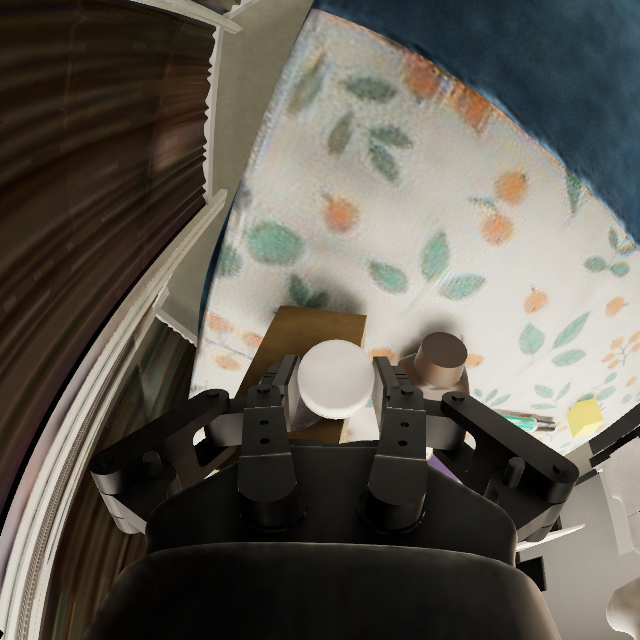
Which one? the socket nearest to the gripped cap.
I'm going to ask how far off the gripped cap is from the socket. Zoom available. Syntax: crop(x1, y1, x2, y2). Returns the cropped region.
crop(160, 240, 470, 550)
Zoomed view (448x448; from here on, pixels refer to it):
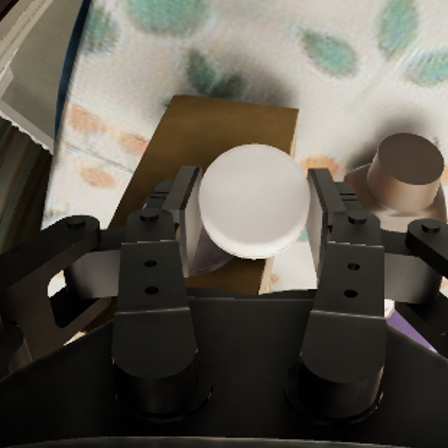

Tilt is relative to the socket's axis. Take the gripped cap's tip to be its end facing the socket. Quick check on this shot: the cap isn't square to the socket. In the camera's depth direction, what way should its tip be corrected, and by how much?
Toward the camera, 20.4°

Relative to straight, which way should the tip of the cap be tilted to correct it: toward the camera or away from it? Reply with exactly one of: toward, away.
toward

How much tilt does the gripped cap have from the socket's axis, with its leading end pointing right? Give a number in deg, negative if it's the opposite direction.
2.3

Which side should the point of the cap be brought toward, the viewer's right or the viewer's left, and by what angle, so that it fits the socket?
The viewer's left, 2.3°
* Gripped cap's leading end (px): (254, 206)
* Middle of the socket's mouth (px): (189, 224)
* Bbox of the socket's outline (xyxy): [135, 182, 243, 271]
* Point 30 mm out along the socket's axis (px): (178, 171)
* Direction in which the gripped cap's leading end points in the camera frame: [0.05, 0.45, 0.89]
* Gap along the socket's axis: 9.4 mm
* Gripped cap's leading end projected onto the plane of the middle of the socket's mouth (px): (254, 221)
